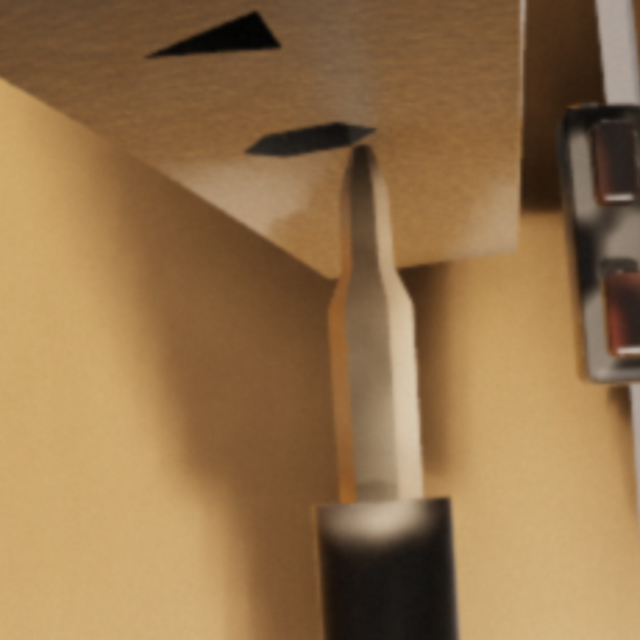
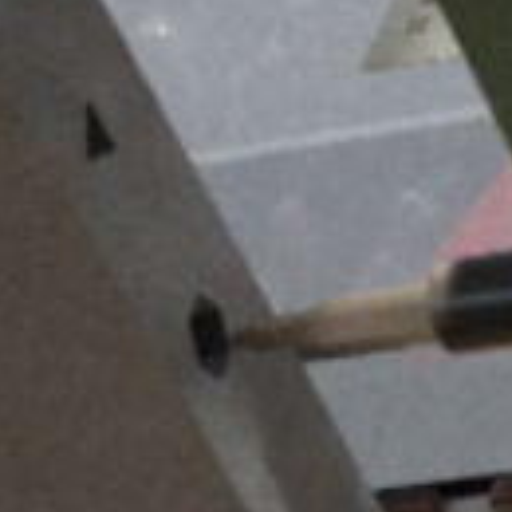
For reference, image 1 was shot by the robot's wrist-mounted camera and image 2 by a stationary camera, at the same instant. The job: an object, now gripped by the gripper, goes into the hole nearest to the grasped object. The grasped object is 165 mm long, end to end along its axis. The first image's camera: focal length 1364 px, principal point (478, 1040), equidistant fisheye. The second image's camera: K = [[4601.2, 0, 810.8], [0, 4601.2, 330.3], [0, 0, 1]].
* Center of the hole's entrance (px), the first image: (309, 140)
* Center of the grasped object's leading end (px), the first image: (361, 146)
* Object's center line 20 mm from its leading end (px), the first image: (383, 529)
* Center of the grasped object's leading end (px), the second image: (233, 341)
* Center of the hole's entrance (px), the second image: (210, 337)
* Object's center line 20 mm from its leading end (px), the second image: (468, 305)
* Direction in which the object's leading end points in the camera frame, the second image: [-0.91, 0.13, 0.39]
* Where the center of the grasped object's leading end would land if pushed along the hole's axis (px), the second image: (229, 341)
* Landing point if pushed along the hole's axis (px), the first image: (360, 141)
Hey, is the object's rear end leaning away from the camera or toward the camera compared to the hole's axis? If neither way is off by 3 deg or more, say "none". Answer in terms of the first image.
none
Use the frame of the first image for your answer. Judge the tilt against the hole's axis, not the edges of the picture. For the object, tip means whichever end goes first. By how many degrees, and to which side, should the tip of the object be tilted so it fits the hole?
5° to the left
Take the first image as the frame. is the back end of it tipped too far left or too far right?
left
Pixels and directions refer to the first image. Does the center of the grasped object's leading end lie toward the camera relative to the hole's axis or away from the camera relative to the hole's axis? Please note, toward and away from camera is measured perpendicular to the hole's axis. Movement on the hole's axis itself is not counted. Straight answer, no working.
Away
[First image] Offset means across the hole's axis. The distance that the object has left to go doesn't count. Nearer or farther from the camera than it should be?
farther
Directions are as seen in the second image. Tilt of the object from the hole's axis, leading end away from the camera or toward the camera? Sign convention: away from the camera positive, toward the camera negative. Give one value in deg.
5
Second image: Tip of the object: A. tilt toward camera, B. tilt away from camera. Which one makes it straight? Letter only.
A
